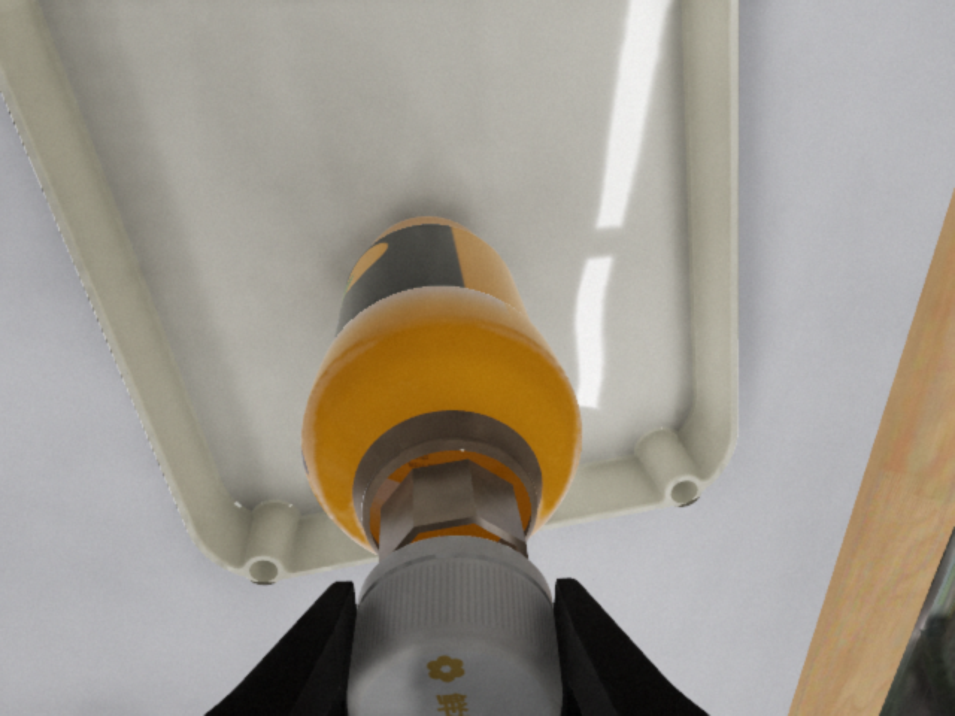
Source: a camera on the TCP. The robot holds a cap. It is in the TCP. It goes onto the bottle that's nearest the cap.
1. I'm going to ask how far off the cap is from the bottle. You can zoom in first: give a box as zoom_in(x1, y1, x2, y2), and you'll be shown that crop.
zoom_in(230, 376, 570, 716)
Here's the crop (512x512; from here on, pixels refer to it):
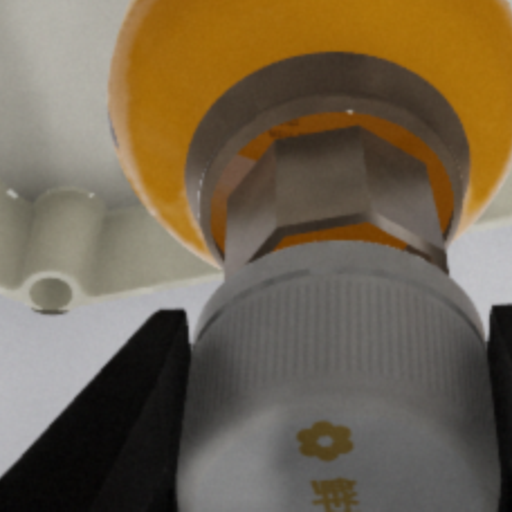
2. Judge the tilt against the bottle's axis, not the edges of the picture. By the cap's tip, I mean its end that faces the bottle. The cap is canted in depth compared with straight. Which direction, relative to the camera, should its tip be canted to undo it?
Away from the camera
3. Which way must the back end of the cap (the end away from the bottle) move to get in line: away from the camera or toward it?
Toward it
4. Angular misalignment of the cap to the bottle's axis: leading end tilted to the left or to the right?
right
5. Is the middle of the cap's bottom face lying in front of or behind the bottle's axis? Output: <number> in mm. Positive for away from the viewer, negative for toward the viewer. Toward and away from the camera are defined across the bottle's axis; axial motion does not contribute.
+2.8
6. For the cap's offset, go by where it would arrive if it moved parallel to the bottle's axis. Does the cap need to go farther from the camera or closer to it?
Closer to the camera, by 2.8 mm.
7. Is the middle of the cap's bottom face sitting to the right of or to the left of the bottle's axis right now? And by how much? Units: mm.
left, 0.7 mm
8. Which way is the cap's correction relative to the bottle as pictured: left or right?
Right
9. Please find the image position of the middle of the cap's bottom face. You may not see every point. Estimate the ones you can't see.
(339, 350)
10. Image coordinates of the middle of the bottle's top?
(342, 306)
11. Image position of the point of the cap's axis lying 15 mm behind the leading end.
(339, 473)
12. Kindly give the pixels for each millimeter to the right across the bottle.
9.2
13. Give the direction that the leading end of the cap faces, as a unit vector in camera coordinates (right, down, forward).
[-0.02, -0.47, 0.88]
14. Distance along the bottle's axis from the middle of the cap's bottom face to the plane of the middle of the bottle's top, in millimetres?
3.5 mm
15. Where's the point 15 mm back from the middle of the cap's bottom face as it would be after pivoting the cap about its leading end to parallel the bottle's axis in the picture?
(350, 468)
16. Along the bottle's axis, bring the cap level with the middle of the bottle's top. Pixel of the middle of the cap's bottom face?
(337, 326)
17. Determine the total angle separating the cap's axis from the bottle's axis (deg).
4.6°
